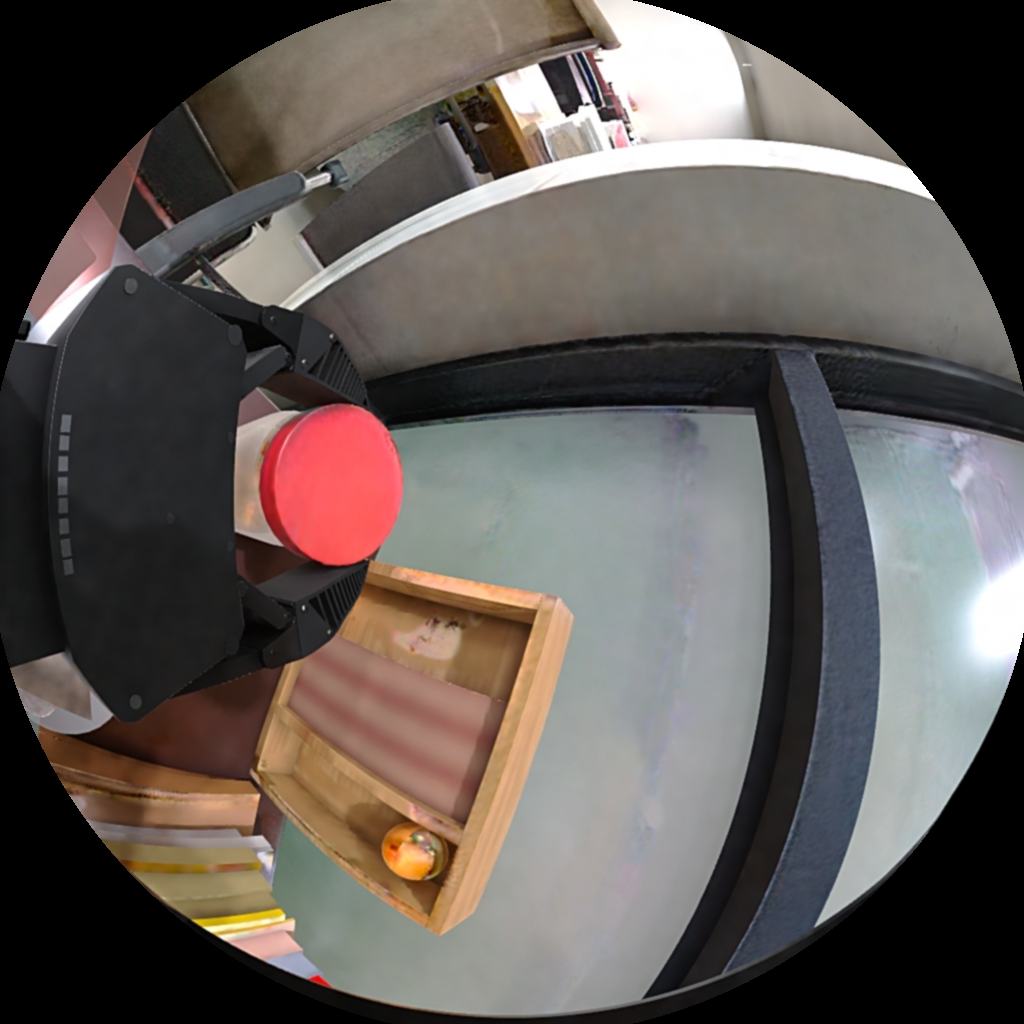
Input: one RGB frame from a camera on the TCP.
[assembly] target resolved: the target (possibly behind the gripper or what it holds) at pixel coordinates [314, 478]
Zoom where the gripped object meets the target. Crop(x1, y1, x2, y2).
crop(200, 380, 430, 610)
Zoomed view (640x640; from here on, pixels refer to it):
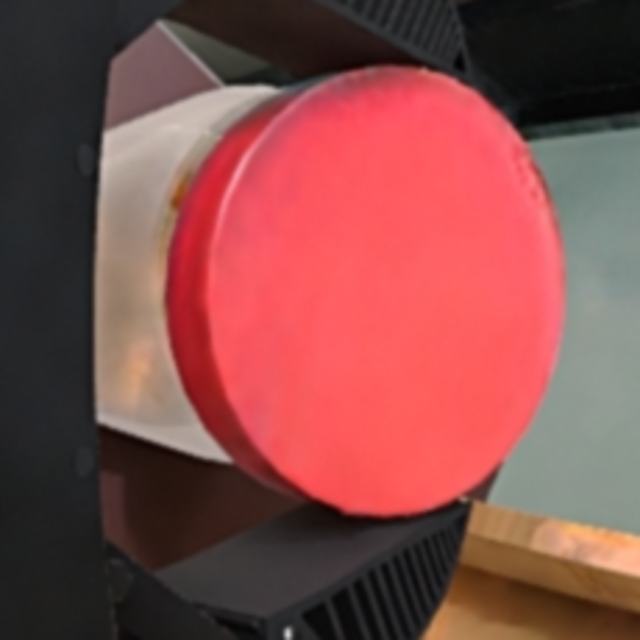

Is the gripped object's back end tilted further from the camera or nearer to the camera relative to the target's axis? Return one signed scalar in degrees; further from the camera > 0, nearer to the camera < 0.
0

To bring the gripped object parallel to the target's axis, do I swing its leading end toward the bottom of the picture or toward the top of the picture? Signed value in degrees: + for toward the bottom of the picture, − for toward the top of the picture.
0

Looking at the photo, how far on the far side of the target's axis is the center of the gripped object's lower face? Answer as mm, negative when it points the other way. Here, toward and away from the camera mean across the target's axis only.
4

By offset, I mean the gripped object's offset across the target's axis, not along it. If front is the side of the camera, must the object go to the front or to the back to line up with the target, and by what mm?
To the front, 4 mm.
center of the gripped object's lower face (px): [357, 290]
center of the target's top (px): [317, 272]
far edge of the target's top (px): [458, 273]
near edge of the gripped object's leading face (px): [164, 294]
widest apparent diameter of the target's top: 373 px
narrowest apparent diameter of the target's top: 305 px
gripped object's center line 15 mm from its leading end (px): [406, 290]
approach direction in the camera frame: [-0.88, -0.06, 0.47]
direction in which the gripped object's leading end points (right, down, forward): [-0.88, -0.06, 0.47]
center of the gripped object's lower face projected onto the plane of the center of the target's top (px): [335, 290]
